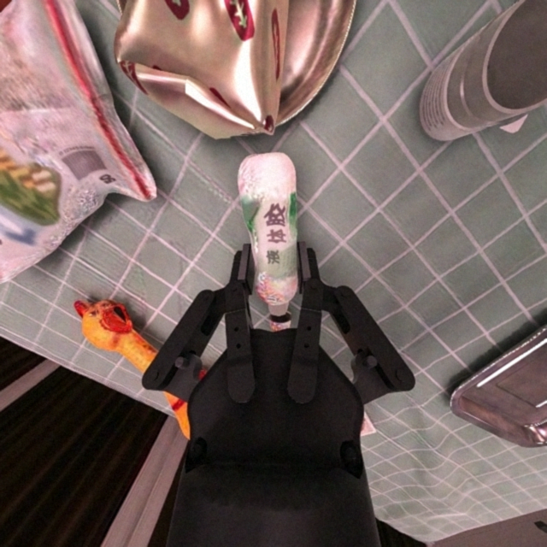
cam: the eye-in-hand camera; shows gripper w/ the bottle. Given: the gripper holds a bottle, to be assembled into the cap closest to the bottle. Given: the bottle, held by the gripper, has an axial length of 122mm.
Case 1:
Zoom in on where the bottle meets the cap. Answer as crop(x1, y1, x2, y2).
crop(210, 240, 340, 370)
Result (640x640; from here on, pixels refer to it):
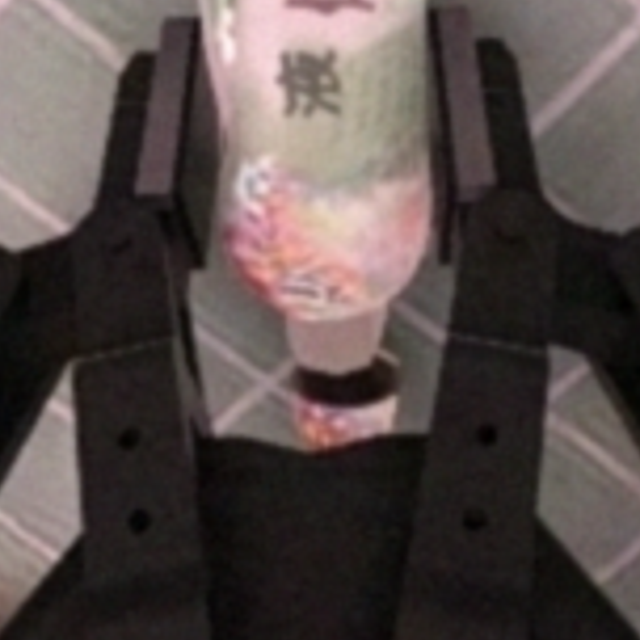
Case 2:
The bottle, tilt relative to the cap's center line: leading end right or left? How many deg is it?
Right, 4°
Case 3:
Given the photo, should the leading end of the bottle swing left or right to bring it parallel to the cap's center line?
Left
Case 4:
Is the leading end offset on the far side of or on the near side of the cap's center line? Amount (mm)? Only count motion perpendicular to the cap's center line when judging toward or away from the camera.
Near side, 8.7 mm
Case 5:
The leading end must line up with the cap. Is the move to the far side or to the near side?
Far side
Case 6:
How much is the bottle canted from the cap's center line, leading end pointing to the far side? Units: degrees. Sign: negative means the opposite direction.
4
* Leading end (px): [338, 342]
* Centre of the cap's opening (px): [346, 376]
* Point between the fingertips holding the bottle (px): [317, 74]
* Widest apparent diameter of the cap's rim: 96 px
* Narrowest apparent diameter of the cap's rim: 58 px
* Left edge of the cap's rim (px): [298, 376]
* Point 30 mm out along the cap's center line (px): [345, 243]
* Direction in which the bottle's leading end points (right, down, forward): [0.09, 0.89, 0.45]
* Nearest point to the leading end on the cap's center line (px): [346, 316]
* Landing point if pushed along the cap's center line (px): [339, 403]
